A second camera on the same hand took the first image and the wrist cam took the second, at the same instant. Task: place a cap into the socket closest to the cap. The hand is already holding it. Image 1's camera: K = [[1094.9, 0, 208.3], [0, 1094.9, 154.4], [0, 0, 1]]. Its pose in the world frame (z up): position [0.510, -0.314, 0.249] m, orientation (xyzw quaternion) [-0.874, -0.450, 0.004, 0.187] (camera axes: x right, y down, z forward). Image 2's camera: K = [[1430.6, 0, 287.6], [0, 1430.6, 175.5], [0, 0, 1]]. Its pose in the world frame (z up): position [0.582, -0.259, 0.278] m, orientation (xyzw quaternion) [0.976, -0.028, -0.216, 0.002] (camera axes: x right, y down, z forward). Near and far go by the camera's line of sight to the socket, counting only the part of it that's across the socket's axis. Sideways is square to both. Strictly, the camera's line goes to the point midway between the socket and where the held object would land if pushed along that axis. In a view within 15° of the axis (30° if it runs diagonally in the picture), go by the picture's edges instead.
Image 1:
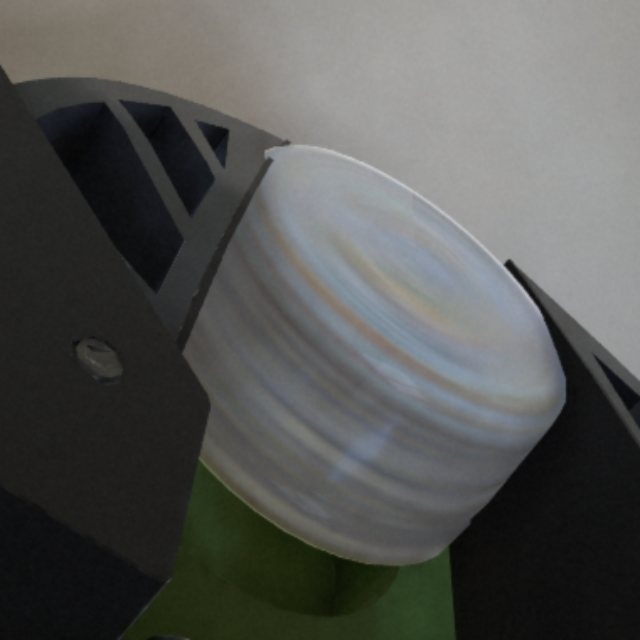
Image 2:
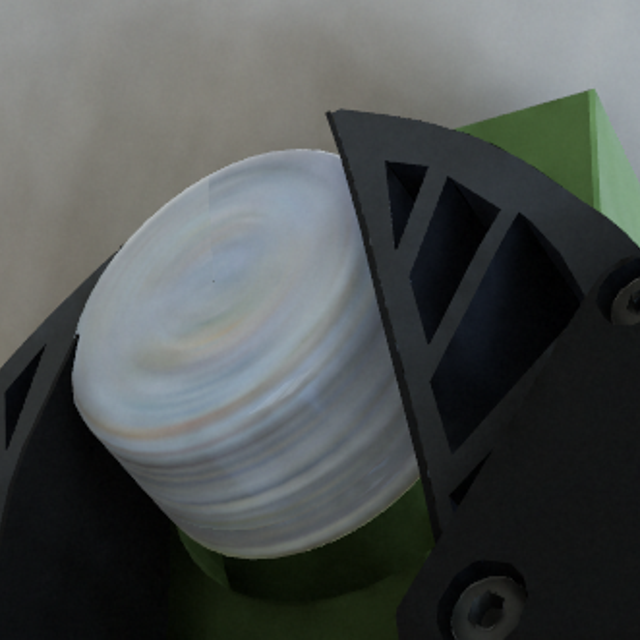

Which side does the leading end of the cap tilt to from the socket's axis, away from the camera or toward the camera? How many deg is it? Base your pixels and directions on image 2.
Toward, 2.8°
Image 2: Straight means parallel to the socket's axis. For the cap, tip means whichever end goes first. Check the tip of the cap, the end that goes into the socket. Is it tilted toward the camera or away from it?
Toward the camera
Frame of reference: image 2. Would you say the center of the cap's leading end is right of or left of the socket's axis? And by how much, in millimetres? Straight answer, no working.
Right, 0.2 mm
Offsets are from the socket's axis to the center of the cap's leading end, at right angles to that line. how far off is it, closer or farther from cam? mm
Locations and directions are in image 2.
closer, 2.4 mm
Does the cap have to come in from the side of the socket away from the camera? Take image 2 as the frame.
No
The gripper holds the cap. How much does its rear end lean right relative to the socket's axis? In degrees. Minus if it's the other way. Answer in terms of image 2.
-3.6
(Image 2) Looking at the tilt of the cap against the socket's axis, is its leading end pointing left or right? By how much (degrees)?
Right, 3.6°
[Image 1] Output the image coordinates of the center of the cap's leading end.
(300, 401)
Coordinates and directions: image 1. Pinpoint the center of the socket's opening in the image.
(249, 428)
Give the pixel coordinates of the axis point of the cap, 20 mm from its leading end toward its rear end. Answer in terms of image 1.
(411, 268)
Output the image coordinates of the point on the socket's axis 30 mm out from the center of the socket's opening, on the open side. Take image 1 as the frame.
(427, 250)
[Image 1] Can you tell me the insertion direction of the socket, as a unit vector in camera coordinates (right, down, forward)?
[-0.58, 0.70, 0.41]
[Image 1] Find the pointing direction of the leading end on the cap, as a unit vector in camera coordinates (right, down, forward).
[-0.52, 0.75, 0.40]
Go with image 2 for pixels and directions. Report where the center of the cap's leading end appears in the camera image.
(316, 395)
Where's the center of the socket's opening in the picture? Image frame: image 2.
(337, 426)
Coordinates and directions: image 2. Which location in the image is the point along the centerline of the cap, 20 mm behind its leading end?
(217, 285)
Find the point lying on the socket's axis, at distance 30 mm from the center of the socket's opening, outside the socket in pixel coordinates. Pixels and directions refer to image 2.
(211, 261)
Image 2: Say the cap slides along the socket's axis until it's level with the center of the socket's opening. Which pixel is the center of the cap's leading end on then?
(348, 437)
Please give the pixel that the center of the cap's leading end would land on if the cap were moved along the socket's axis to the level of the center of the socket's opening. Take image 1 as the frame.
(254, 446)
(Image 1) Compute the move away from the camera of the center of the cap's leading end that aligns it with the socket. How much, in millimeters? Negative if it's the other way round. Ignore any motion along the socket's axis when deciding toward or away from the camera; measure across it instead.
1.7
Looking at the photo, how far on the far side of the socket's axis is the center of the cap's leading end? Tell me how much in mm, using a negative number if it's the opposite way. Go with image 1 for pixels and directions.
-1.7
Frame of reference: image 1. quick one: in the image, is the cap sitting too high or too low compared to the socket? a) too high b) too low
b
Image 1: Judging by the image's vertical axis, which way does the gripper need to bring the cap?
Up
